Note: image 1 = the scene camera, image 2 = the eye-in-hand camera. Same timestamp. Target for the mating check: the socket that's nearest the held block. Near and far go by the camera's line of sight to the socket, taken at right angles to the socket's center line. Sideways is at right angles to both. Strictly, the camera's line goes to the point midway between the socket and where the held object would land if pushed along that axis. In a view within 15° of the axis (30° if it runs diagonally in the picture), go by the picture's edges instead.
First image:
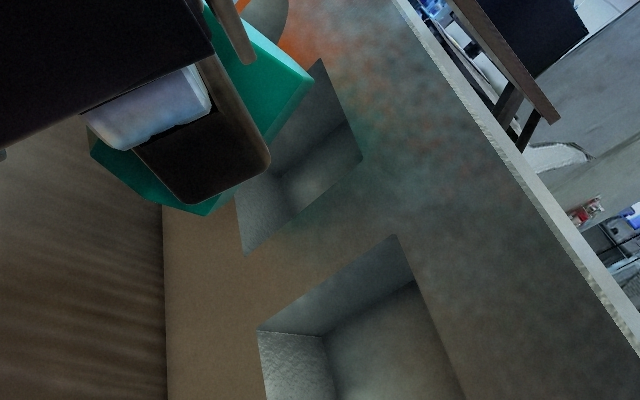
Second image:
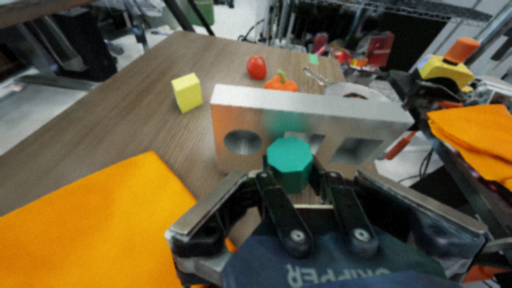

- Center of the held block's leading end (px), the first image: (259, 131)
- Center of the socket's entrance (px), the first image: (282, 156)
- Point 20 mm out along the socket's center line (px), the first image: (216, 124)
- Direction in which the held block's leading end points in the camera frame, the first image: [0.67, 0.28, 0.69]
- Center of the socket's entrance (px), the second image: (299, 147)
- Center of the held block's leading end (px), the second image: (287, 150)
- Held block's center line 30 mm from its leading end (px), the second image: (291, 177)
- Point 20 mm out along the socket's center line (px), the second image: (302, 164)
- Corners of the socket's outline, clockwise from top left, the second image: (285, 131), (326, 135), (310, 161), (276, 158)
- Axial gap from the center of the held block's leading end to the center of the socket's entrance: 2.3 mm
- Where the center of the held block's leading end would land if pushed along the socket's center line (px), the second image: (287, 149)
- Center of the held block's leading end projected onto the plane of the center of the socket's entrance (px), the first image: (266, 134)
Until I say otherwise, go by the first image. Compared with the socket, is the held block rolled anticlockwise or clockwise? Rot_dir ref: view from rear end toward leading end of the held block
Anticlockwise
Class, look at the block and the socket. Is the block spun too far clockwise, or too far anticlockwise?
anticlockwise
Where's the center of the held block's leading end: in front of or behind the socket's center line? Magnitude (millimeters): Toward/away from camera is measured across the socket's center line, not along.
Behind, 11.6 mm
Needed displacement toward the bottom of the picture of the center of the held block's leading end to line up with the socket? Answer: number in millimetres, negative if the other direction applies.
+3.2
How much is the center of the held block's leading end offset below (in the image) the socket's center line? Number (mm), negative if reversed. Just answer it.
-3.2
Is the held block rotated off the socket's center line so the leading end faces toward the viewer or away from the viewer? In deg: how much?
Away, 1 deg
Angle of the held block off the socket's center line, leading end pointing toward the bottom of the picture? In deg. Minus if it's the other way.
0
